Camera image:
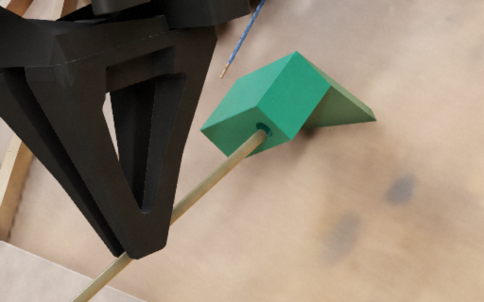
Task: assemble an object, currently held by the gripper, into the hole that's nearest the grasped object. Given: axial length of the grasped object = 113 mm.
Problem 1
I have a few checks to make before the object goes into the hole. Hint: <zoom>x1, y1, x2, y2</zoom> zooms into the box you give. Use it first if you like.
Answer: <zoom>190, 100, 290, 200</zoom>
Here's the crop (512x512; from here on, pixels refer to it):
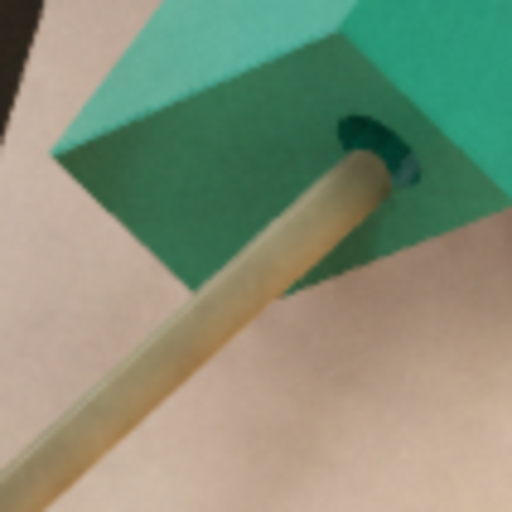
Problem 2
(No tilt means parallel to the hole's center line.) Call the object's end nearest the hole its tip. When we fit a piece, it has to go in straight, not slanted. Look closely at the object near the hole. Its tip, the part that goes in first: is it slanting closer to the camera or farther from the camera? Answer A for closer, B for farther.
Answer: B
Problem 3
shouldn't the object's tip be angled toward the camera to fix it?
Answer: yes
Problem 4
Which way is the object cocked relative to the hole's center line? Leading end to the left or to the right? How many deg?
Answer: right, 9 degrees
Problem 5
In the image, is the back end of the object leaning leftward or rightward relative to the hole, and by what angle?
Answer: Leftward, 9°
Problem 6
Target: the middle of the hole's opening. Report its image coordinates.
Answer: (378, 151)
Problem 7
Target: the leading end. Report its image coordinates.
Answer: (373, 169)
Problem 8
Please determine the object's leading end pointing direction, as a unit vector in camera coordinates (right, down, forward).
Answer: [0.61, -0.56, 0.56]
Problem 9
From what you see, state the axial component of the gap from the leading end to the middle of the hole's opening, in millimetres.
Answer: 0.5 mm
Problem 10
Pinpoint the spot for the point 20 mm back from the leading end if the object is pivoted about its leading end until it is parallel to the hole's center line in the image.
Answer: (226, 371)
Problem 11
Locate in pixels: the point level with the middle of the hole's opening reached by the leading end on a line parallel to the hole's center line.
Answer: (377, 165)
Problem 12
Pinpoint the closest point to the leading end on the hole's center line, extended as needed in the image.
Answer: (375, 155)
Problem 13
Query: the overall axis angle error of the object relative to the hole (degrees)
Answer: 12 degrees
